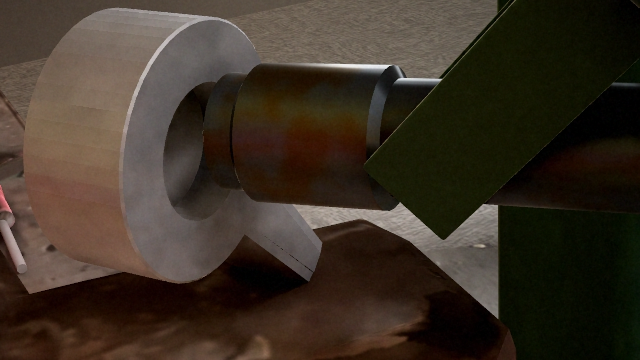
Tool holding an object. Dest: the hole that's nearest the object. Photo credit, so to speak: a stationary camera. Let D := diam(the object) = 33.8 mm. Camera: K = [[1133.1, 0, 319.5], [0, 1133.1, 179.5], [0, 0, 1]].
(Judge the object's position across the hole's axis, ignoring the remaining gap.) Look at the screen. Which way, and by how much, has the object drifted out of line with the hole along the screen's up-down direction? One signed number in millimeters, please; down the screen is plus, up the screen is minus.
-5.9 mm

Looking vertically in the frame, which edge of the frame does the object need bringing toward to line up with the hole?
The bottom edge

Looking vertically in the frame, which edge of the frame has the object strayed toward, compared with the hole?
The top edge

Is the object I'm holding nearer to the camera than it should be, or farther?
It's farther than it should be.

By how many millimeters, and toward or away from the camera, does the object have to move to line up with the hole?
2.9 mm toward the camera.

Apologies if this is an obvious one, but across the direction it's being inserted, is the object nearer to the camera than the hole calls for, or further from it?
further

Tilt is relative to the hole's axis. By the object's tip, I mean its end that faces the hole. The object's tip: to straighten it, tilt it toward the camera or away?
Away, by 4.1°.

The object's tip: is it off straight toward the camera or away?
Toward, by 4.1°.

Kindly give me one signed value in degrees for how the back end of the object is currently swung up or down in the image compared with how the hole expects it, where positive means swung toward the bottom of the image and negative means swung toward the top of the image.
-5.5°
